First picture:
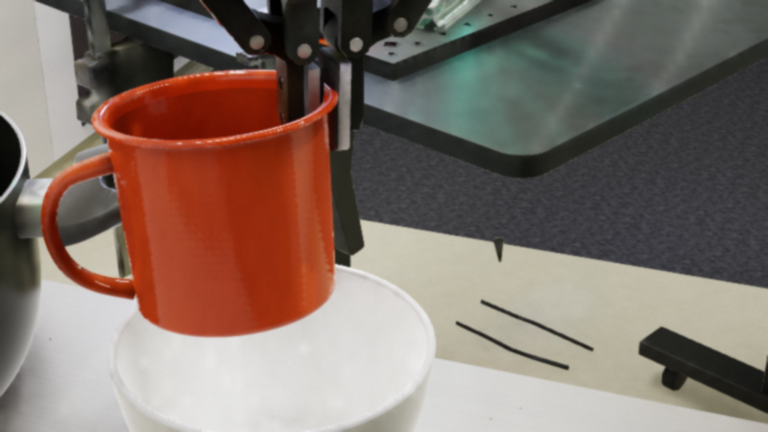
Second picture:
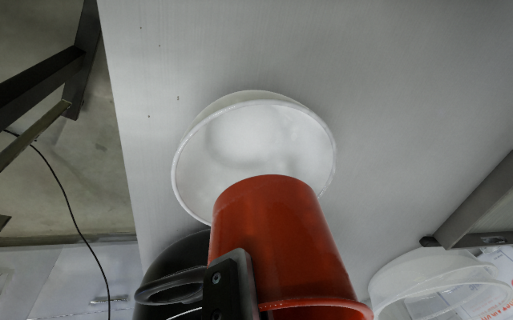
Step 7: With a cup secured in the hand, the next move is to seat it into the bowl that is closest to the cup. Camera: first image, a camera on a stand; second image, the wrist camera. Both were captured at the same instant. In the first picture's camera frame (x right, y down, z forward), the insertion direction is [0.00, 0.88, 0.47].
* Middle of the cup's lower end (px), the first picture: (237, 295)
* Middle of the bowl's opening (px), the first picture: (273, 338)
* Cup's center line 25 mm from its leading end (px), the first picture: (230, 237)
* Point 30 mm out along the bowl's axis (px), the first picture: (269, 274)
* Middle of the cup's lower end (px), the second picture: (265, 209)
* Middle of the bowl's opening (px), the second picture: (258, 179)
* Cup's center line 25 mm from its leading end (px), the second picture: (269, 238)
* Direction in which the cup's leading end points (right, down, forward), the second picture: [-0.09, -0.66, 0.75]
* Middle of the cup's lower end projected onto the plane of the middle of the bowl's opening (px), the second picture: (260, 191)
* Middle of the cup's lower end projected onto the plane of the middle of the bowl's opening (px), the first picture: (240, 337)
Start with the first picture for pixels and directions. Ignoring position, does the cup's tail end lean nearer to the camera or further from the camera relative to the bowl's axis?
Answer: Further
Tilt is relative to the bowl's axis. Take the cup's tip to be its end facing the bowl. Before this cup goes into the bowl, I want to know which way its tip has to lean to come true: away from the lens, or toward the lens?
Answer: Away from the lens
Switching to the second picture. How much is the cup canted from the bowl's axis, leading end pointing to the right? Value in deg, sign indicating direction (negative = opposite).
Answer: 6
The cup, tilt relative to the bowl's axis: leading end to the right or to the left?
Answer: Right
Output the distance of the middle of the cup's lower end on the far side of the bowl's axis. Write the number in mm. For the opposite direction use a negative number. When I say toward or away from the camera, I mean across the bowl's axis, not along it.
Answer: 13.3
